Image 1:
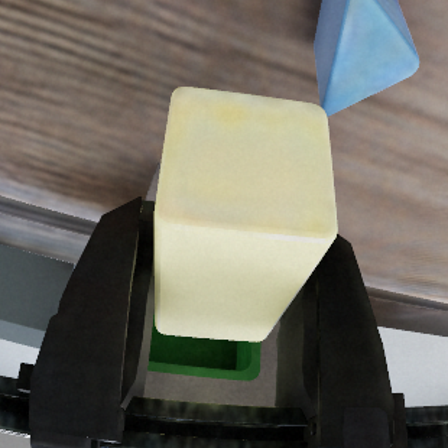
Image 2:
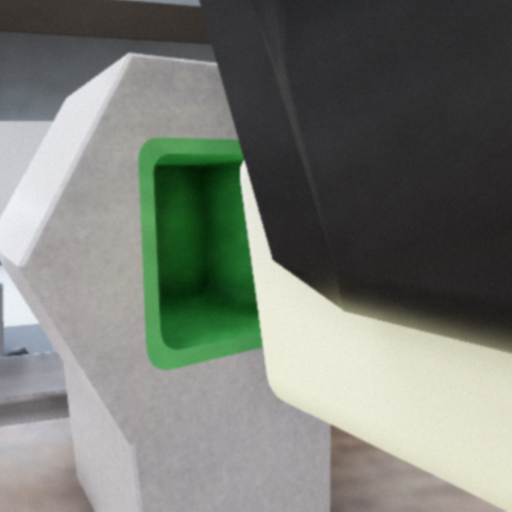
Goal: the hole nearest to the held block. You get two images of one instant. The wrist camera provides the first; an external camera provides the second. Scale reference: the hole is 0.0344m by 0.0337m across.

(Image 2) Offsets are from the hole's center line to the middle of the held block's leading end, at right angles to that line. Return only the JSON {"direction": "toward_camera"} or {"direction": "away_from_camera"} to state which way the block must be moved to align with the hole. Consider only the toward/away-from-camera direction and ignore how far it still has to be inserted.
{"direction": "away_from_camera"}

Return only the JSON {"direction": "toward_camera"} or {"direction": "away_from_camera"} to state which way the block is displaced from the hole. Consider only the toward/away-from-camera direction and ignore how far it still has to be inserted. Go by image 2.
{"direction": "toward_camera"}

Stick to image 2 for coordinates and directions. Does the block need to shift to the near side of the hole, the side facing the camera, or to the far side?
far

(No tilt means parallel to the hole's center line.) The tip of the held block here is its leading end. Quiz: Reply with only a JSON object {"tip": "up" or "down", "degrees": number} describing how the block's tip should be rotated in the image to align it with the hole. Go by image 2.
{"tip": "up", "degrees": 4}

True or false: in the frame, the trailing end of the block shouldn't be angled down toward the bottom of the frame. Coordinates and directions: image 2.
False
